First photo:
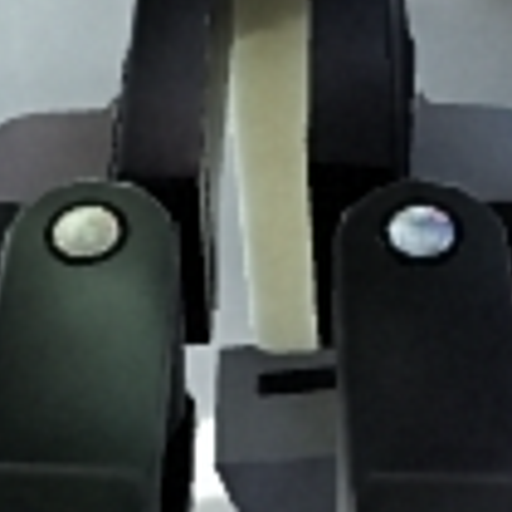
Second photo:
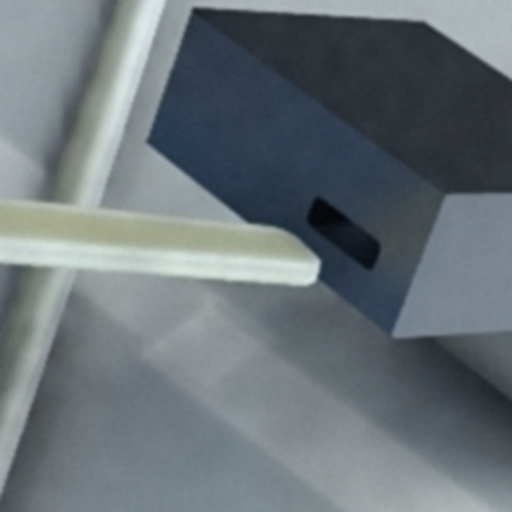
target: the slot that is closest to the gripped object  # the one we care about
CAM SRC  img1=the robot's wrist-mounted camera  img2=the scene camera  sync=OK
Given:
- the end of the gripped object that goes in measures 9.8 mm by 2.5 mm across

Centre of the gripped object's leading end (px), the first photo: (290,345)
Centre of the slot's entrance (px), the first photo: (298,381)
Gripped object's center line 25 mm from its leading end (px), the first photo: (286,225)
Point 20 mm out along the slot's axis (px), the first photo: (259,292)
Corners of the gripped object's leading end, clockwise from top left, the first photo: (255,336), (325,335), (326,353), (255,354)
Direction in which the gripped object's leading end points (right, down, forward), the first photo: [0.06, 0.67, 0.74]
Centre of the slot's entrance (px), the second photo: (343,233)
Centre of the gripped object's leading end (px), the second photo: (306,257)
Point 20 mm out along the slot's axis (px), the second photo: (193,236)
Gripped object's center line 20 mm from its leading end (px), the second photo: (130,241)
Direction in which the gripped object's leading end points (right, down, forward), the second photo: [0.82, 0.10, 0.56]
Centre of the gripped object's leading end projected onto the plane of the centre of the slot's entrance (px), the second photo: (335,256)
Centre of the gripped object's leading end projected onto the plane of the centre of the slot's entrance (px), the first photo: (298,362)
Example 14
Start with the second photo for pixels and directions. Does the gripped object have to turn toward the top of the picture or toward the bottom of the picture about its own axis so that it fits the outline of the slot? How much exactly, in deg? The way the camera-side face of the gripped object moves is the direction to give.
2 deg down
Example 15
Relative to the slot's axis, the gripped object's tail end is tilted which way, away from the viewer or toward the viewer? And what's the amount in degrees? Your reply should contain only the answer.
10 deg away
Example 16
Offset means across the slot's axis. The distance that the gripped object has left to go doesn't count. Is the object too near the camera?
No
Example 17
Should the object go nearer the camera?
Yes
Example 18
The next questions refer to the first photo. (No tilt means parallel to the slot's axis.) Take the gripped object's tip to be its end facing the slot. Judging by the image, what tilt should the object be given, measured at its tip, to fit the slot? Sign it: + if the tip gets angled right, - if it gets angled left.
11°
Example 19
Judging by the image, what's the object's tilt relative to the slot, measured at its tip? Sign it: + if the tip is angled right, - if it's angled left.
-11°
